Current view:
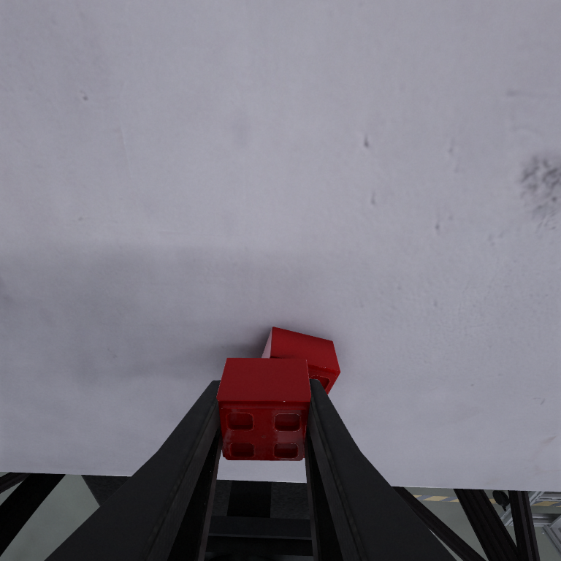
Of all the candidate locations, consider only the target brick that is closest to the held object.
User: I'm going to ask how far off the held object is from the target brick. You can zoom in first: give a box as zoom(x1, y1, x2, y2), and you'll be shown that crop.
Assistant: zoom(150, 260, 390, 500)
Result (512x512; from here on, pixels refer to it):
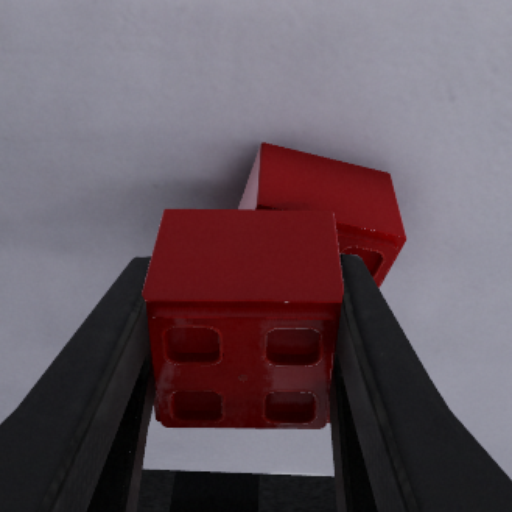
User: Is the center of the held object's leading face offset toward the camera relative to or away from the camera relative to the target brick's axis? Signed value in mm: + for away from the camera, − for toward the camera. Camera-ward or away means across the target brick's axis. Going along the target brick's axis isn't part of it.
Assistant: -6.9
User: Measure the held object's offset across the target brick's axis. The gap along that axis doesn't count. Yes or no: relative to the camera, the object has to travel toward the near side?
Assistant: No
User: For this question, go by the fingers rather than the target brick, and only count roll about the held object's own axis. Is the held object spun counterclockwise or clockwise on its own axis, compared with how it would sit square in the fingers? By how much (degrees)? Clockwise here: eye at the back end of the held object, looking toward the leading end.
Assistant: 1 deg counterclockwise
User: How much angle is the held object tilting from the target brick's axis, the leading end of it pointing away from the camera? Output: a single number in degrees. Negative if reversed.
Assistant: +1
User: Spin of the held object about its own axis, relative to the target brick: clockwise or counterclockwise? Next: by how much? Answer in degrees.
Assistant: 15 deg counterclockwise
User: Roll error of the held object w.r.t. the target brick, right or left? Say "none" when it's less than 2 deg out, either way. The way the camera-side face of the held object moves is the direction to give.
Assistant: Left
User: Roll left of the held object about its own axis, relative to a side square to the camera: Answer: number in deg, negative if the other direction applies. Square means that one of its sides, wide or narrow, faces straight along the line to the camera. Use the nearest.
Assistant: +3
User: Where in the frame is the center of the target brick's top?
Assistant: (310, 281)
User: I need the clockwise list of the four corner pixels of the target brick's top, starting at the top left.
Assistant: (261, 217), (401, 248), (351, 337), (225, 311)
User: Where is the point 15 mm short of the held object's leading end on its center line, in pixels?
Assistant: (245, 342)
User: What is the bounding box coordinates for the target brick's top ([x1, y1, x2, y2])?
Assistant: [225, 217, 401, 337]
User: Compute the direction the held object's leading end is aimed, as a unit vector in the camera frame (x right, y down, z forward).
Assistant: [0.00, -0.44, 0.90]
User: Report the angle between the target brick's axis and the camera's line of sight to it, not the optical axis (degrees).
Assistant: 51
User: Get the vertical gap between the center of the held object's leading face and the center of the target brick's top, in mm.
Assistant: 3.1
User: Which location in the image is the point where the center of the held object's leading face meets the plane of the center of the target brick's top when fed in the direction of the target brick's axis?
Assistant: (250, 256)
